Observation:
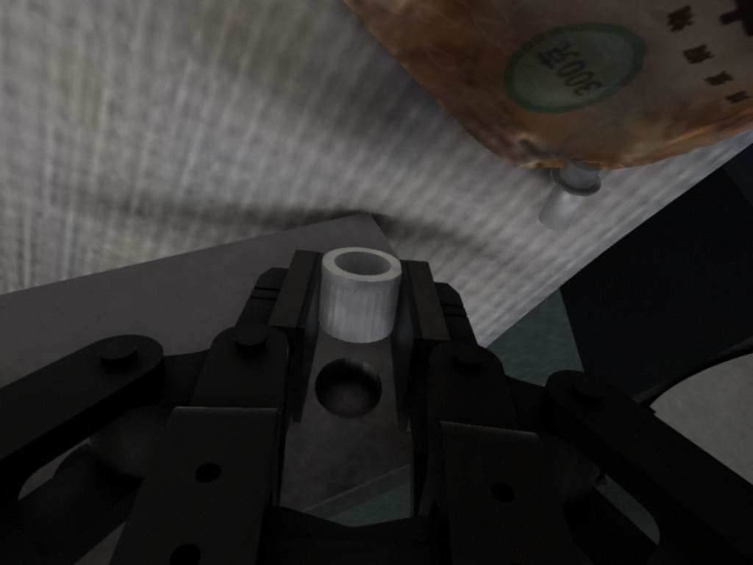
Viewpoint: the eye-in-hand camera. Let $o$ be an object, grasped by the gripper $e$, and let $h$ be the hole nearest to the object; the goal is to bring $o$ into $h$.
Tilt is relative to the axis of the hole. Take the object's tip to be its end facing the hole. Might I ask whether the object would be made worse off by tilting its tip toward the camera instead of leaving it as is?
Yes
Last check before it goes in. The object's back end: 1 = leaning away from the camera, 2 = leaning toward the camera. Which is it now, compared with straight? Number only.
1
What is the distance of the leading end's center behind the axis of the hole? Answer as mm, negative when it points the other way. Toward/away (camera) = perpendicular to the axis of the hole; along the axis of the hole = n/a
0.0
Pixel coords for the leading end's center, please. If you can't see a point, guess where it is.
(356, 323)
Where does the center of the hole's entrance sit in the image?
(348, 386)
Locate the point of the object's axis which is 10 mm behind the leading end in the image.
(360, 287)
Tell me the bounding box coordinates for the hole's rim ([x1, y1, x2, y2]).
[314, 357, 381, 417]
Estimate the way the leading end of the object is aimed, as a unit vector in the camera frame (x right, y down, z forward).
[-0.11, 0.89, 0.44]
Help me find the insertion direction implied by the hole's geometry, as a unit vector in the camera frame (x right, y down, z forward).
[-0.10, 0.66, 0.74]
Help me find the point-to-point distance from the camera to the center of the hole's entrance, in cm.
14.8 cm
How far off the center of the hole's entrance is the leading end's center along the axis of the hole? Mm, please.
31.2 mm
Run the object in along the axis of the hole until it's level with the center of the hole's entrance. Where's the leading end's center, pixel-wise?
(348, 386)
